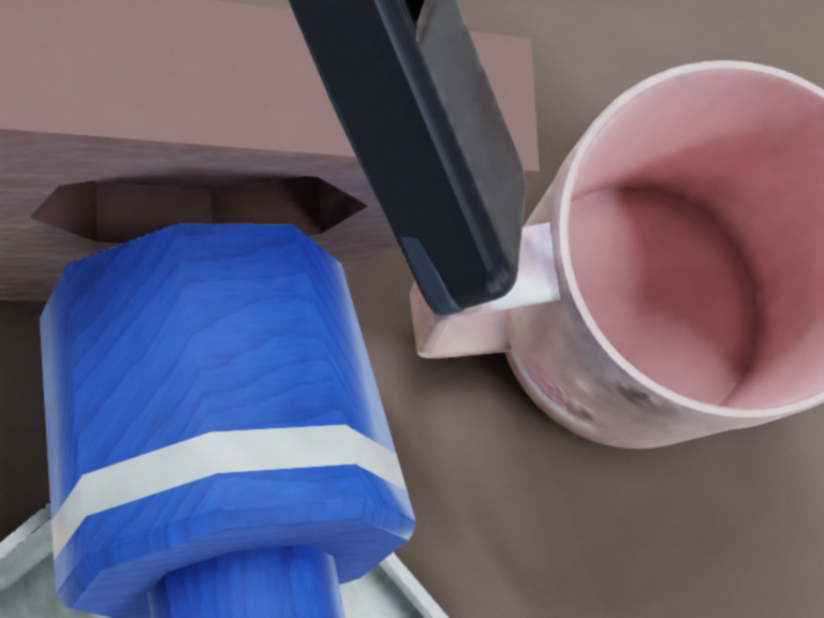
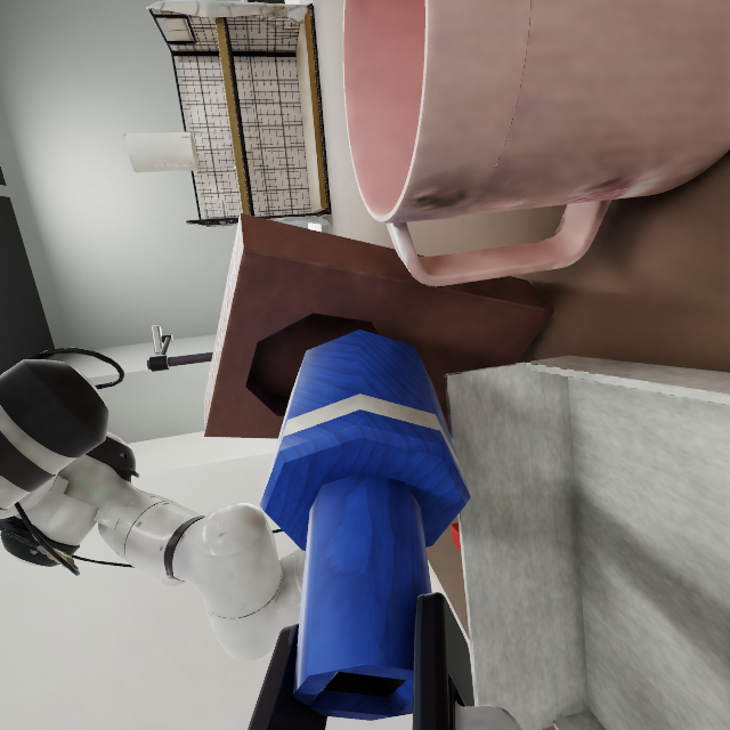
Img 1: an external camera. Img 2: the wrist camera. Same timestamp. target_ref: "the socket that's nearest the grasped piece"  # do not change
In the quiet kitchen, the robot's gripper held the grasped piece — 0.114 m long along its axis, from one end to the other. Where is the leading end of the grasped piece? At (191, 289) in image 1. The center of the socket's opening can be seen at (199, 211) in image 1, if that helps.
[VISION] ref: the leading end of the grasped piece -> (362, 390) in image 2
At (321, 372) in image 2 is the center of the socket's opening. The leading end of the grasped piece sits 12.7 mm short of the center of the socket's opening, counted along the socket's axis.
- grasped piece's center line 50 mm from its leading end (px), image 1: (230, 516)
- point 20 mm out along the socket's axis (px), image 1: (202, 309)
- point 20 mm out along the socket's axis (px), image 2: (329, 404)
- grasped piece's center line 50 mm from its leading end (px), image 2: (364, 479)
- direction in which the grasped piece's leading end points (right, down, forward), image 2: [-0.02, -0.59, 0.81]
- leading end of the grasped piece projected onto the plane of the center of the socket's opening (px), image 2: (356, 370)
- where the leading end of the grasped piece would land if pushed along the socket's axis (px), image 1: (190, 230)
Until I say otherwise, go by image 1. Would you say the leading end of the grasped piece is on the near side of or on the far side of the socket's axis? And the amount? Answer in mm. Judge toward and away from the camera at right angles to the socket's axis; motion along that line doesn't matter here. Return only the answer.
far side, 17 mm
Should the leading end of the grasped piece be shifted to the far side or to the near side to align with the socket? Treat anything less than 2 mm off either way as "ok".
near side
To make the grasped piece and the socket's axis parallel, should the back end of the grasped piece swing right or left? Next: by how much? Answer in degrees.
left, 7.7°
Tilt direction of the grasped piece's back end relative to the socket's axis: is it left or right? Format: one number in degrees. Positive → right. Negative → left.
7.7
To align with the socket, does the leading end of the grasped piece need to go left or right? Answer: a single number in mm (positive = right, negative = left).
2
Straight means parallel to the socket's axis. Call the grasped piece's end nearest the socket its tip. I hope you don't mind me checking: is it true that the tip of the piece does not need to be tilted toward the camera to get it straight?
No
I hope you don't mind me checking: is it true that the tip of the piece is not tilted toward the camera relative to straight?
Yes
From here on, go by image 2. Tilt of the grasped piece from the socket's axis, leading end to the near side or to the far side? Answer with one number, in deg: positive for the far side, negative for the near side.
10.5
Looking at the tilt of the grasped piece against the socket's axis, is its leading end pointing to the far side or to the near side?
far side
